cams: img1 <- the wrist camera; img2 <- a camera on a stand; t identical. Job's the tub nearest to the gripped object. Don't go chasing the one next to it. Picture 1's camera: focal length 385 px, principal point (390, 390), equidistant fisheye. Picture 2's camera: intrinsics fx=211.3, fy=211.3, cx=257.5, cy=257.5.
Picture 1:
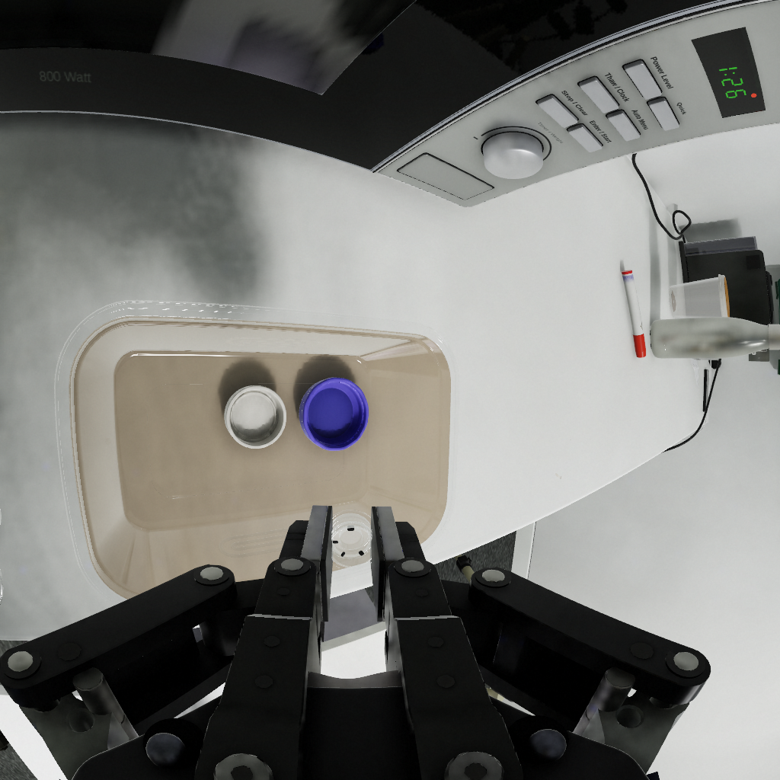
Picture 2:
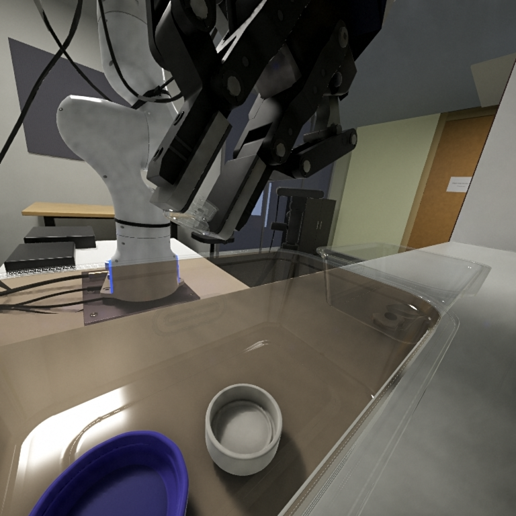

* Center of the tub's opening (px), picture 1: (295, 461)
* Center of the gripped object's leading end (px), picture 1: (350, 532)
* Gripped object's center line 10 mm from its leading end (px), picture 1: (352, 545)
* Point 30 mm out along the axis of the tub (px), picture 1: (330, 480)
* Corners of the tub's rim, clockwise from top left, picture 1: (71, 314), (452, 337), (446, 538), (104, 610)
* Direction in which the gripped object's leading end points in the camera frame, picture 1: [-0.16, -0.09, 0.98]
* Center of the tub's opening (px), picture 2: (236, 295)
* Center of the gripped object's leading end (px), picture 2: (185, 226)
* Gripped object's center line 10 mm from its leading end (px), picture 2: (196, 204)
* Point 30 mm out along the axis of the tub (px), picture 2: (244, 216)
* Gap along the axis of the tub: 22 mm
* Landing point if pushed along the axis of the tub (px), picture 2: (184, 279)
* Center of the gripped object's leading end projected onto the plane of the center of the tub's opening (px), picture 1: (322, 513)
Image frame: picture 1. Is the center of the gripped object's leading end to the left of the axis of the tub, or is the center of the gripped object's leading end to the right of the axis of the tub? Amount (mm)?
Right, 11 mm
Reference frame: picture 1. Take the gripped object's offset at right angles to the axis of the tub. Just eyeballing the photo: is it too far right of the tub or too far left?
It's too far right.
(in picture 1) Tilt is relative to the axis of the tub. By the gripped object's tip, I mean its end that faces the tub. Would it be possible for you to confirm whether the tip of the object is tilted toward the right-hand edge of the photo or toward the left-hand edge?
It is tilted toward the right-hand edge.
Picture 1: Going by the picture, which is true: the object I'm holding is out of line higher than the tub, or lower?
lower
